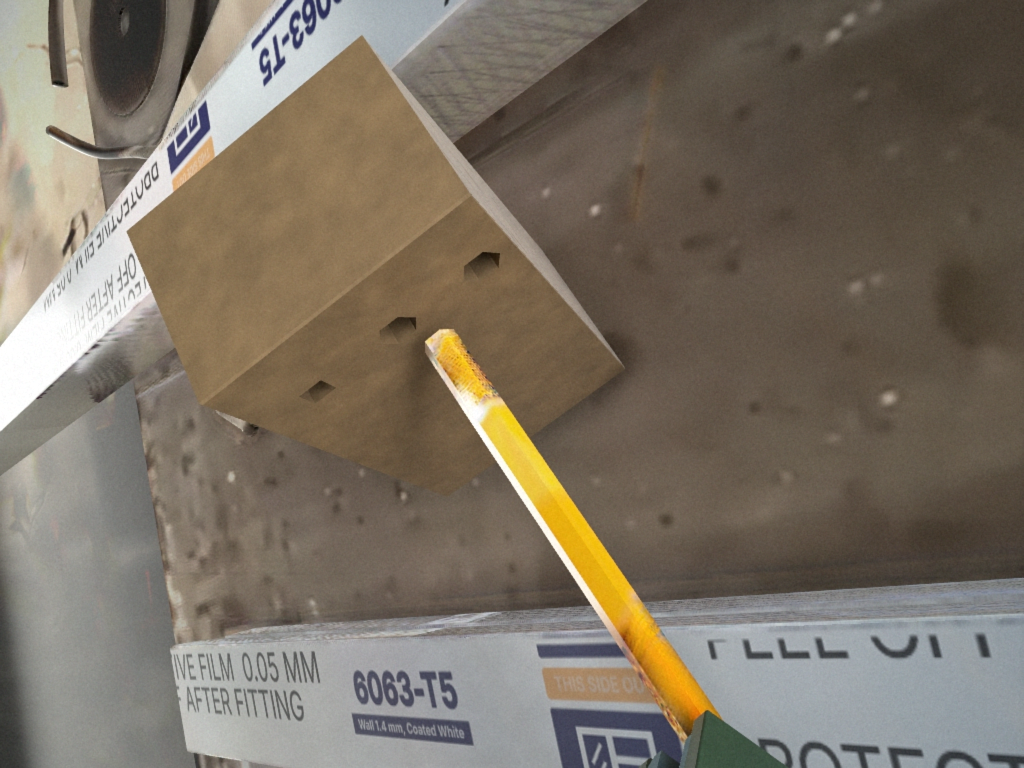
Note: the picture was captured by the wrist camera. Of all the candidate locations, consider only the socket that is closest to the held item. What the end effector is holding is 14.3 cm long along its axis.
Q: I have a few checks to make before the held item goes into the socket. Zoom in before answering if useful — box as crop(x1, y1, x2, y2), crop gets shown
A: crop(330, 210, 580, 460)
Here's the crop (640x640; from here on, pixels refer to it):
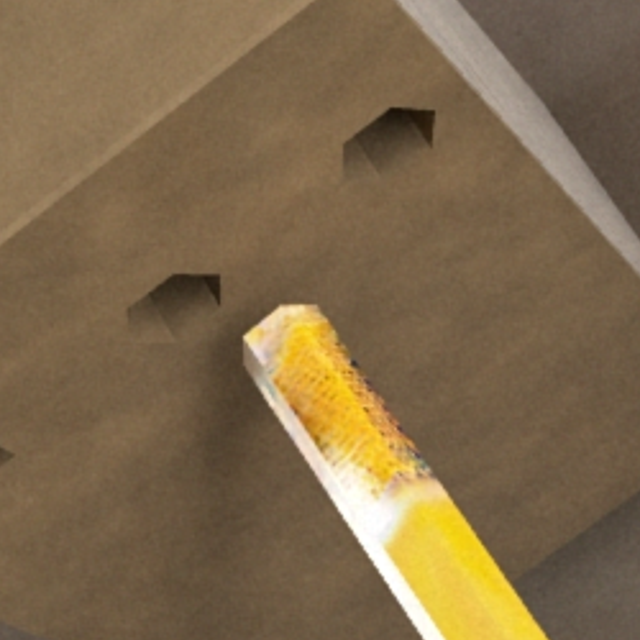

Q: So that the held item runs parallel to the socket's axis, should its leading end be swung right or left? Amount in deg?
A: right, 2.6°

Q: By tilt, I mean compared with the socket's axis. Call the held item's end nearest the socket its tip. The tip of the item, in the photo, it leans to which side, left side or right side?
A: left

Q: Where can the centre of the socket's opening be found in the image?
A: (174, 309)

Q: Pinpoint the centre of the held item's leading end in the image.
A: (280, 335)

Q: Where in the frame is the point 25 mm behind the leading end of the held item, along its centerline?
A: (428, 556)

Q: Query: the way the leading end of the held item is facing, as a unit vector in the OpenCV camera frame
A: [-0.51, -0.73, 0.44]

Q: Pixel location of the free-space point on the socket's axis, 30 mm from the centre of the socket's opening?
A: (332, 583)

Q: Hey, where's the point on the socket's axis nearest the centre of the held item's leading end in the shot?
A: (210, 370)

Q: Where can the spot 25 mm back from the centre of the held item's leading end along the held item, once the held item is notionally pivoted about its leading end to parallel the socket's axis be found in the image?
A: (417, 565)

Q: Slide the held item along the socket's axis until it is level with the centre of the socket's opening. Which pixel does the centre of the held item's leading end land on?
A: (243, 274)
